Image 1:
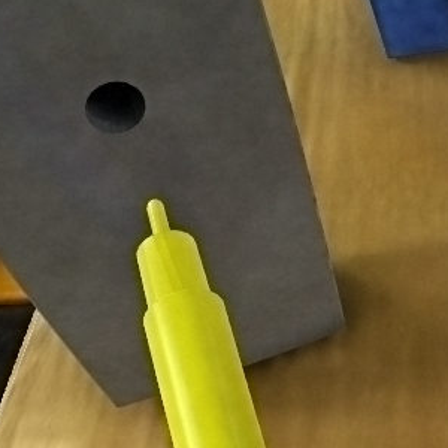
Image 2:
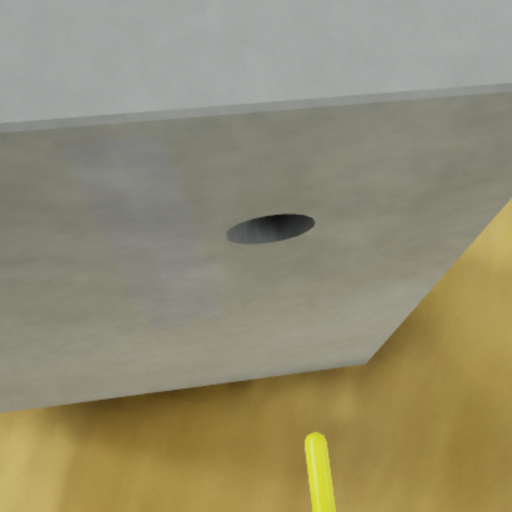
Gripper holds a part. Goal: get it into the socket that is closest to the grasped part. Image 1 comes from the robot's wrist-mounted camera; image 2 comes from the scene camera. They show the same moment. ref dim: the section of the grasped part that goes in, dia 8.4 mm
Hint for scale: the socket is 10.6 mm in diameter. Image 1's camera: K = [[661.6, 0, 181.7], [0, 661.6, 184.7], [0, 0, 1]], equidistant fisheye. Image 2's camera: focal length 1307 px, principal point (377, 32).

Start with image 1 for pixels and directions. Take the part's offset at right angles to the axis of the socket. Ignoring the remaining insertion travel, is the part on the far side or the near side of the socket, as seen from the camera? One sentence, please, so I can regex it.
It is on the far side.

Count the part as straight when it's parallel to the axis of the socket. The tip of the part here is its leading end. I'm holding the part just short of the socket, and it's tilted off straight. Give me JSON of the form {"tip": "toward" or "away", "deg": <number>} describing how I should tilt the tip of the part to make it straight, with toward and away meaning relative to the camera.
{"tip": "away", "deg": 6.8}

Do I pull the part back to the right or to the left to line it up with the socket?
left

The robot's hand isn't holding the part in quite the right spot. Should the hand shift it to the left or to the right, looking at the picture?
It should shift it to the left.

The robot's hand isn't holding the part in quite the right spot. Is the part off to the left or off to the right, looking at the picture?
It's off to the right.
